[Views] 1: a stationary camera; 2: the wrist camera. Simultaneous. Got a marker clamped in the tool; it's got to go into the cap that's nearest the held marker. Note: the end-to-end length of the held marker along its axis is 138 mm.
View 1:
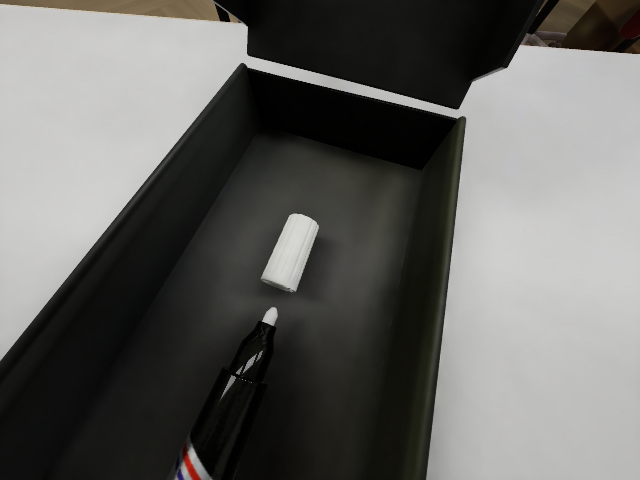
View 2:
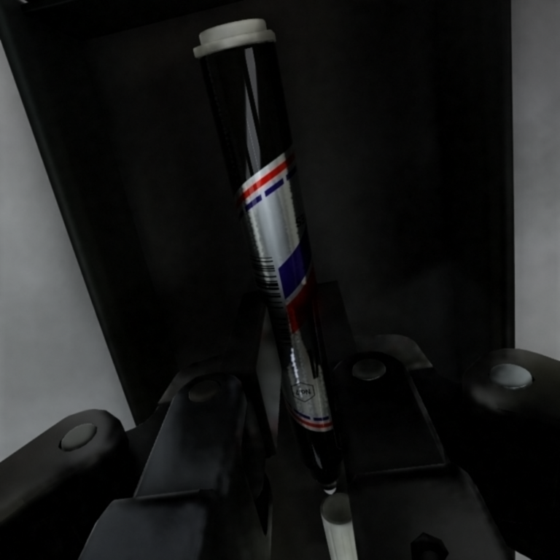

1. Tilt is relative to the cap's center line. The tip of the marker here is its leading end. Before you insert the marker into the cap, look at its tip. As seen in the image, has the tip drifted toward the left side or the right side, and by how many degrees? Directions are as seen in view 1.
The right side, 1.8 degrees
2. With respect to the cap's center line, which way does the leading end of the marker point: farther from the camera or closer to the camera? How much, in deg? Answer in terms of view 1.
Farther, 8.7 degrees
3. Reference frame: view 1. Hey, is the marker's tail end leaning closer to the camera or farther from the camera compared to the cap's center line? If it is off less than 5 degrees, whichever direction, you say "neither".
Closer
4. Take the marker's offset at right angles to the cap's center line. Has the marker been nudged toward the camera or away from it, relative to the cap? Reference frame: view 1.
Toward it
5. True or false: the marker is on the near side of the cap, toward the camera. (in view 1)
True
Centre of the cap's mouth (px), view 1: [277, 286]
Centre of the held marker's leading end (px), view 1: [274, 307]
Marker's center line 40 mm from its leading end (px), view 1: [210, 458]
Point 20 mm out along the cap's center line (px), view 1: [254, 343]
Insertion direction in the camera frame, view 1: [0.32, -0.88, 0.36]
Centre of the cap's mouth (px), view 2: [339, 506]
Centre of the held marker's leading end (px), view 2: [330, 492]
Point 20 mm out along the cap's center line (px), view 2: [330, 461]
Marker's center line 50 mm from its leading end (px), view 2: [307, 382]
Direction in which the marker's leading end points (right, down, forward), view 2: [0.19, 0.87, 0.45]
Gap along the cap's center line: 7 mm
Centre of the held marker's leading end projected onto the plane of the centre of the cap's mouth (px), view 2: [334, 508]
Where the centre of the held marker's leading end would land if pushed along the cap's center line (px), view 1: [282, 287]
